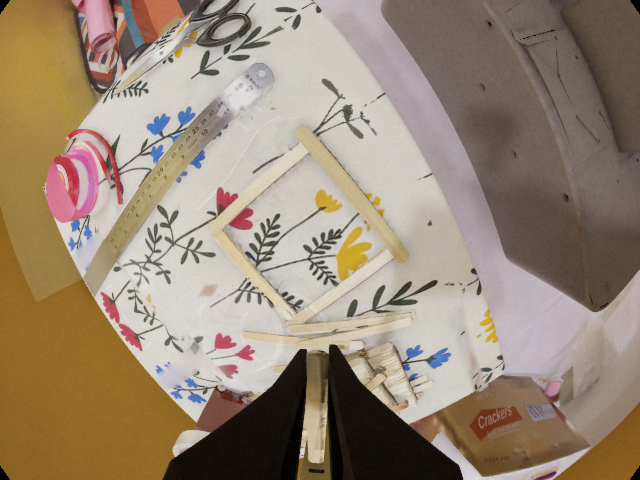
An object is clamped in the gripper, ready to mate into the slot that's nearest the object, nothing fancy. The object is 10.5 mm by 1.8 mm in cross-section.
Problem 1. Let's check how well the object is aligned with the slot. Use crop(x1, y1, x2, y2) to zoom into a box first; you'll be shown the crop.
crop(290, 380, 390, 480)
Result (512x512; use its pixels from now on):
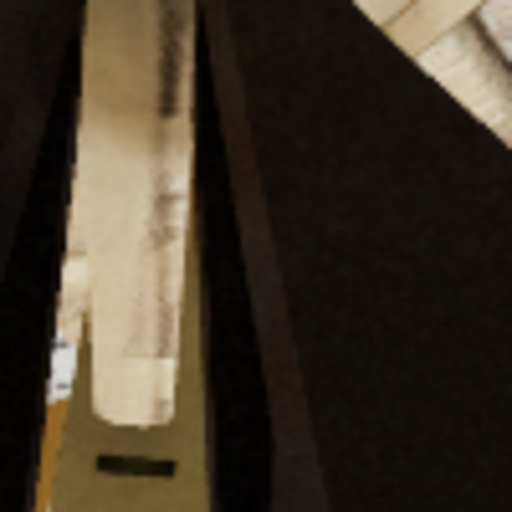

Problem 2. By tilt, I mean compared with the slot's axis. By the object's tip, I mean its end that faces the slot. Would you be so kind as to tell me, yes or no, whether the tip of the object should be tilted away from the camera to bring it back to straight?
No

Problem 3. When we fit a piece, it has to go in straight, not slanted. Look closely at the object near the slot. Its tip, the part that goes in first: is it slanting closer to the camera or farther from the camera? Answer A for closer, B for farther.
B

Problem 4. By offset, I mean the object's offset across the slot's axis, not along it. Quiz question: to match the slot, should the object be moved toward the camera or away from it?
Away from it
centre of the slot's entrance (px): [135, 466]
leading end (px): [133, 420]
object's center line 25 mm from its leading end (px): [134, 355]
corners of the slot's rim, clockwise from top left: [96, 453], [177, 460], [175, 478], [93, 472]
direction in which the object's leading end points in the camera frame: [-0.02, 0.93, 0.37]
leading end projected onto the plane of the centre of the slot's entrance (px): [135, 481]
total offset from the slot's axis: 3 mm
